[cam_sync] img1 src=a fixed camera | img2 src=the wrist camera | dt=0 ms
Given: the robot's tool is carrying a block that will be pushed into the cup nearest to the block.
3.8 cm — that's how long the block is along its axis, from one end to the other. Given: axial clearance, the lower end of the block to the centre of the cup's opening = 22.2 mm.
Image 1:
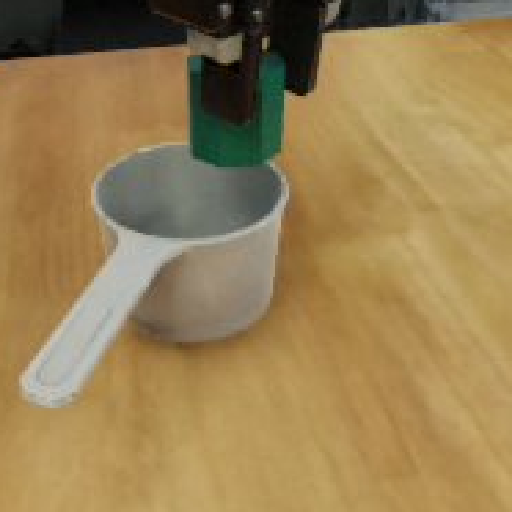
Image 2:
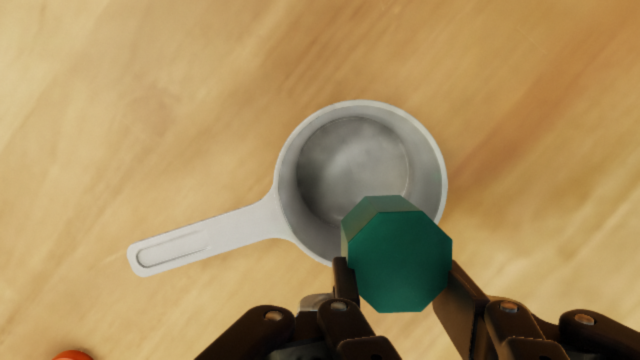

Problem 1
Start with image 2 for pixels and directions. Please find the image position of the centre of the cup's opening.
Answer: [359, 188]

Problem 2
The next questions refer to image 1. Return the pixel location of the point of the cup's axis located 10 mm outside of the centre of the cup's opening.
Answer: [188, 167]

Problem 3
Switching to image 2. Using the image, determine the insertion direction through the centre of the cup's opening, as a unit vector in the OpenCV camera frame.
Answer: [0.02, -0.13, 0.99]

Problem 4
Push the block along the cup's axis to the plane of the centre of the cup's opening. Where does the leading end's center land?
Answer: [377, 224]

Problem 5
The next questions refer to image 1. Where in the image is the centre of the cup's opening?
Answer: [189, 186]

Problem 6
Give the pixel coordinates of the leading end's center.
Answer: [234, 147]

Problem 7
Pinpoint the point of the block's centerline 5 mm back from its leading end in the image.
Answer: [234, 136]

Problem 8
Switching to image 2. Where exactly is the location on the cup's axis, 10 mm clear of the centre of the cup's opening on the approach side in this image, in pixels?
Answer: [361, 191]

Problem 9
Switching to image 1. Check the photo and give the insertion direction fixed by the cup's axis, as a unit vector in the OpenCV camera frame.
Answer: [0.04, 0.85, 0.52]

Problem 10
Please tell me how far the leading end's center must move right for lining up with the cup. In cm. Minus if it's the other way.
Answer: -1.97

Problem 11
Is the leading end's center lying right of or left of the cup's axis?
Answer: Right

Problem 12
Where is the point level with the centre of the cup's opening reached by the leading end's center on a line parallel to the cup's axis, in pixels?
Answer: [234, 192]

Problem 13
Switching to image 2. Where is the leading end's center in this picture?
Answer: [382, 236]

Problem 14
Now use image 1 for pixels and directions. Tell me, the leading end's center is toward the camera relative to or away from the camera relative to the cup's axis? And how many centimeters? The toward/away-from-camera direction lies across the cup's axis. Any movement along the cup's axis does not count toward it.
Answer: Toward, 0.53 cm

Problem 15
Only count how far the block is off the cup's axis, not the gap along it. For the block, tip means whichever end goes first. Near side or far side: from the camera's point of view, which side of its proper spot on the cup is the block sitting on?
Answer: Near side

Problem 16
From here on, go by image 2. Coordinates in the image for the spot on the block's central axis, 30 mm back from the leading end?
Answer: [396, 256]

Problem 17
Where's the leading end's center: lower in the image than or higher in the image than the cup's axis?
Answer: Lower

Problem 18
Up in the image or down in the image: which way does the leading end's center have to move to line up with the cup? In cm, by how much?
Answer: Up, 1.85 cm
